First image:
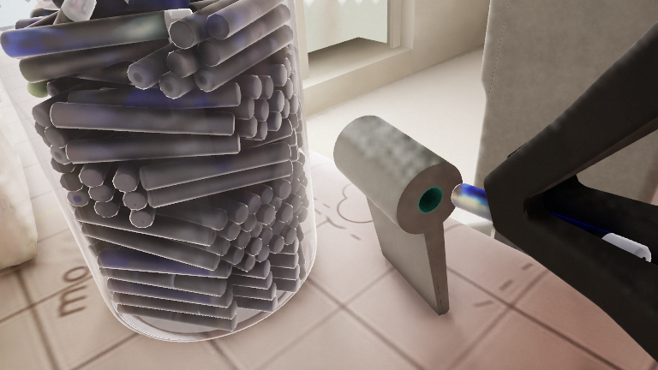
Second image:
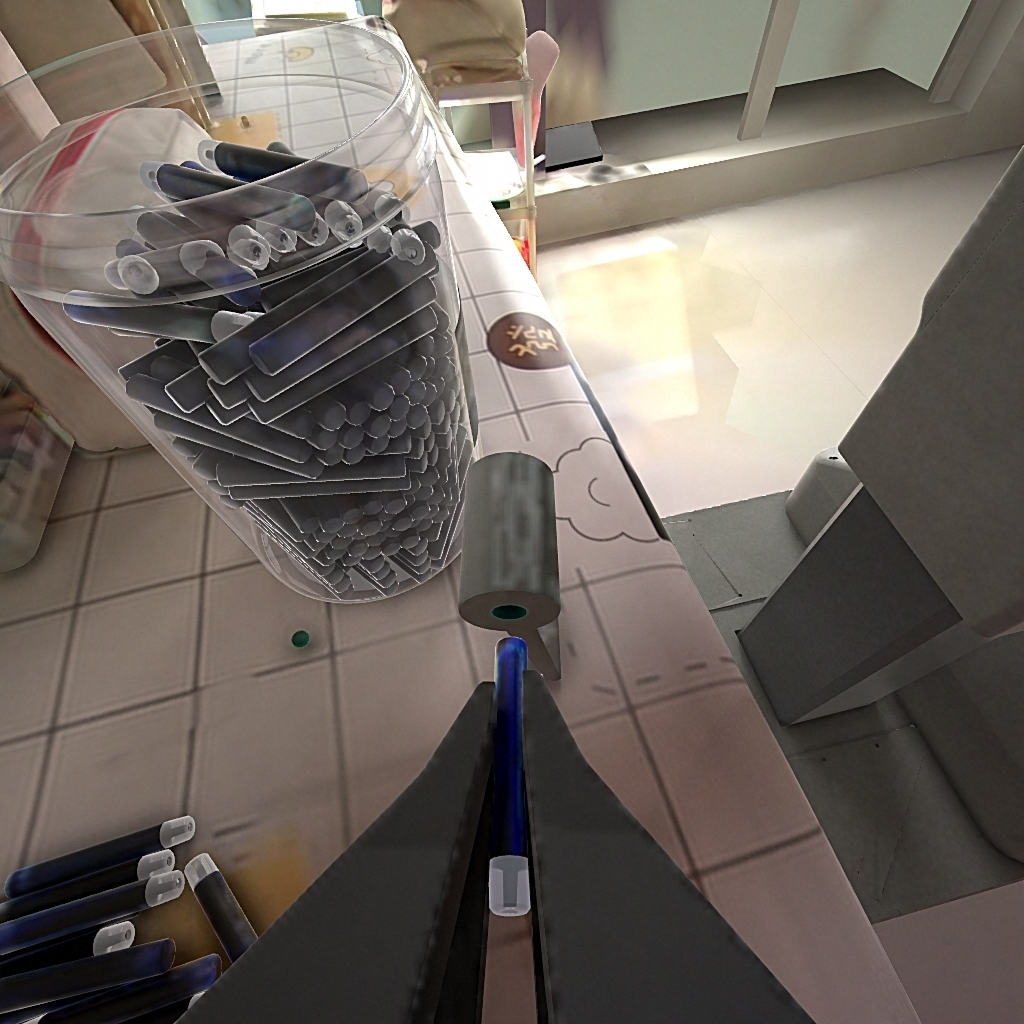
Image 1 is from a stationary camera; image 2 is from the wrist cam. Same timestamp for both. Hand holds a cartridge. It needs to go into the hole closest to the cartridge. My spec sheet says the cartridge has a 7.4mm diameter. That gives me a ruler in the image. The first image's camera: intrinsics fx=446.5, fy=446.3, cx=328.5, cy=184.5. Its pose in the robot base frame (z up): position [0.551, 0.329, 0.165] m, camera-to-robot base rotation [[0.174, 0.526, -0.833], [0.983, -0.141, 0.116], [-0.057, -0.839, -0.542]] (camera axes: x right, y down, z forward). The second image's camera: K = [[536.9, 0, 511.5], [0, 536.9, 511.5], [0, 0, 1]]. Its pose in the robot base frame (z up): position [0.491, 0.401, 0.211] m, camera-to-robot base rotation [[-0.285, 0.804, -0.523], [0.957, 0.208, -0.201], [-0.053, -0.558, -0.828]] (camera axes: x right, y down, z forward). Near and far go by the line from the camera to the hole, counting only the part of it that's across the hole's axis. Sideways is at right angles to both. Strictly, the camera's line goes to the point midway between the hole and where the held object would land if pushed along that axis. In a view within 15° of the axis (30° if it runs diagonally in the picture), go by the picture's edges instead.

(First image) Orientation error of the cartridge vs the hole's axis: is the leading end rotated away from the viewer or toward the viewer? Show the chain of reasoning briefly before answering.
Leading end at (460,194)
10 mm back along its center line: (485,204)
If it were straight, that would be at (484,212)
The difference has a component of 3.6 px toward the viewer
At about 2.11 px/mm, that's 3.6 / 2.11 = 1.7 mm
Its back end leans asin(1.7 / 10) = 10° that way, so its leading end points away from the viewer
Answer: away

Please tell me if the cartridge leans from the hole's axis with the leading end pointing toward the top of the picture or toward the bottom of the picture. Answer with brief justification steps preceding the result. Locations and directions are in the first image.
Leading end at (460,194)
10 mm back along its center line: (485,204)
If it were straight, that would be at (484,212)
The difference has a component of 6.8 px toward the top of the picture
At about 3.71 px/mm, that's 6.8 / 3.71 = 1.8 mm
Its back end leans asin(1.8 / 10) = 10° that way, so its leading end points toward the bottom of the picture
Answer: down

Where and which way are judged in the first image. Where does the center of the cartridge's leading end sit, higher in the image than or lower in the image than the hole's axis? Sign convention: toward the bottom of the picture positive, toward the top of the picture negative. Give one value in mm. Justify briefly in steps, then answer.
Leading end at (460,194), hole at (430,200)
Gap along the axis ≈ 11.7 mm
Pushed straight in, it lands at (434,176)
Its miss has a component of 21.3 px toward the top of the picture
Scale that way ≈ 3.19 px/mm
Offset = 21.3 / 3.19 = 6.7 mm
Answer: -6.7

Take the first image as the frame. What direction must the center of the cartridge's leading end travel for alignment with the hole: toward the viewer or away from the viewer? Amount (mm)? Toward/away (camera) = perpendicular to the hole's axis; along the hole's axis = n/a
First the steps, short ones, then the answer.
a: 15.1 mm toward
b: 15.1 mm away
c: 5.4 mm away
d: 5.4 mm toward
The first image: leading end at (460,194), hole at (430,200)
The second image: leading end at (511,644), hole at (509,612)
Let g be the gap along the axis, d the offset away from the first image's camera, and s the offset downward in the first image
s ≈ -6.7 mm
In the first image it looks 5.5 mm out along the axis: 0.78 g + 0.63 d + 0.02 s = 5.5
In the second image it looks 0.5 mm across the axis (right is positive): 0.74 d - 0.67 s = 0.5
Solving: g = 11.6 mm, d = -5.4 mm
Answer: c

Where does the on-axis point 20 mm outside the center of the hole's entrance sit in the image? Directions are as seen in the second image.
(509,691)

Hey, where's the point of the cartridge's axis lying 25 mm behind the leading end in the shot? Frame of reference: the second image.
(510,751)

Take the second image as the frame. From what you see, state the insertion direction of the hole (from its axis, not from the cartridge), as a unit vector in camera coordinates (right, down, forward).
[0.00, -0.83, 0.56]

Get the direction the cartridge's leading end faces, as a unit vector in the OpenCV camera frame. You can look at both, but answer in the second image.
[0.00, -0.66, 0.75]

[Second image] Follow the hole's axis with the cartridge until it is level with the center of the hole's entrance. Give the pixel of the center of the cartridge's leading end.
(511,598)

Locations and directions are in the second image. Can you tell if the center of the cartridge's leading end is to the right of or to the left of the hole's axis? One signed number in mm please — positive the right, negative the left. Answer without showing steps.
0.5
